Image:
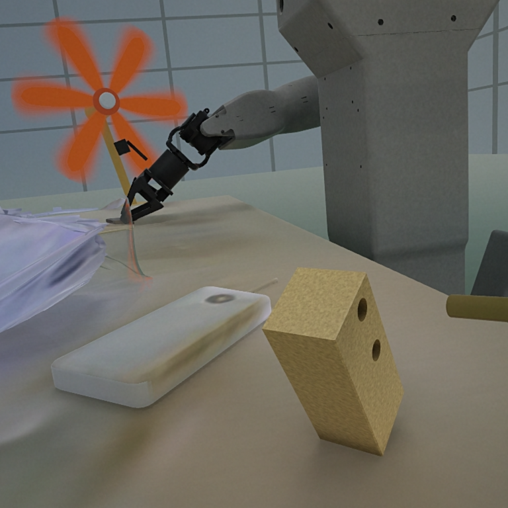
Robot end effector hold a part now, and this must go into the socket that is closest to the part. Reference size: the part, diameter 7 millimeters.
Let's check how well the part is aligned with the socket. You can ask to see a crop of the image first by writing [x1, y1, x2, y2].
[278, 200, 508, 430]
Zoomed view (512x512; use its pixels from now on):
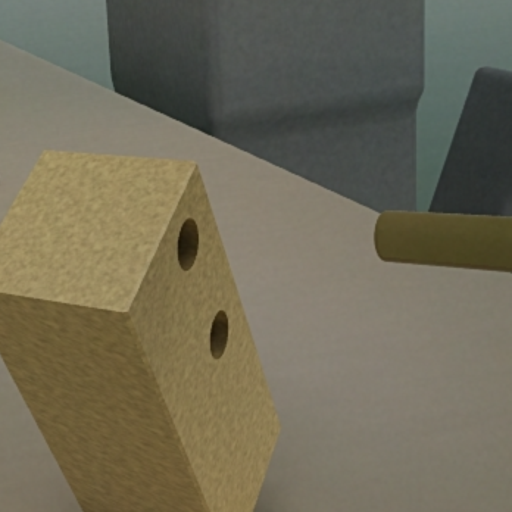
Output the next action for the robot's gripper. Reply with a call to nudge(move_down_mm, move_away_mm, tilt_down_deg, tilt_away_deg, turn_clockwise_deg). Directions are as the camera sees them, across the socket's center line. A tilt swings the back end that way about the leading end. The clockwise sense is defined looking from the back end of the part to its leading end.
nudge(4.3, 4.4, 2, 11, 0)
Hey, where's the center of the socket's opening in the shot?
(188, 244)
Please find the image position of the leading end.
(384, 235)
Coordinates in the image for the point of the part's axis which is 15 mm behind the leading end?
(500, 243)
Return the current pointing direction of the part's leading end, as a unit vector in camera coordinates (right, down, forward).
[-0.70, 0.01, 0.71]
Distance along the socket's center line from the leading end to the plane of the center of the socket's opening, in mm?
29.7 mm
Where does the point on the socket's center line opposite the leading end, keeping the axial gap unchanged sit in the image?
(389, 268)
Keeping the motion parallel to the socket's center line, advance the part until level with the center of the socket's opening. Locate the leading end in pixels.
(179, 214)
